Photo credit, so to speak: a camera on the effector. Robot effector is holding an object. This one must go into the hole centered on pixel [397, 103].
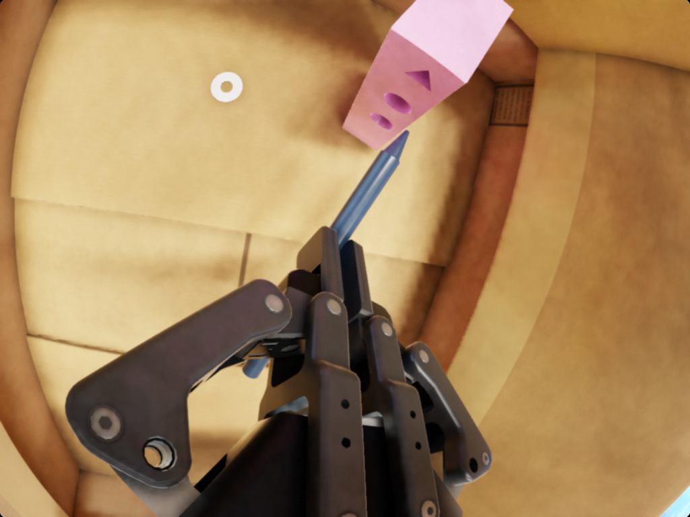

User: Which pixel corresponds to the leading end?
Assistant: (407, 130)

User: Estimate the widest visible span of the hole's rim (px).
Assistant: 32 px

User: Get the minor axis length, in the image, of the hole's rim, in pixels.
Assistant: 14 px

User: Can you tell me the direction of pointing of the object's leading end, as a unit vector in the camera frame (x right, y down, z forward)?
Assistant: [0.55, -0.82, -0.17]

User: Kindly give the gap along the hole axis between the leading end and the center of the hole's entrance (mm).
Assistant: 2 mm

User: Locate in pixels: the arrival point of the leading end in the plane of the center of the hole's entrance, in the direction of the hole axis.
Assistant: (410, 126)

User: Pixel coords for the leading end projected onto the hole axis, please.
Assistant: (394, 107)

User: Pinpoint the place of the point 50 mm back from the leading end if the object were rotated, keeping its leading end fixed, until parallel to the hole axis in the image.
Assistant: (344, 225)

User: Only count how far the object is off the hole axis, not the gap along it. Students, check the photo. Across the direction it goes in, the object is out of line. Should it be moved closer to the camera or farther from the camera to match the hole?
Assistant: Closer

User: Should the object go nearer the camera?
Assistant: Yes

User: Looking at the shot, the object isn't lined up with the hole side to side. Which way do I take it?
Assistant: Left

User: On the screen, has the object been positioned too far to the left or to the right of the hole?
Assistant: It has been positioned too far to the right.

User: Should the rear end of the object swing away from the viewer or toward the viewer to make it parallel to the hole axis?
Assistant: Toward

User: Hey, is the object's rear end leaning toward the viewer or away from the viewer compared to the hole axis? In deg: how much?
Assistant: Away, 6°
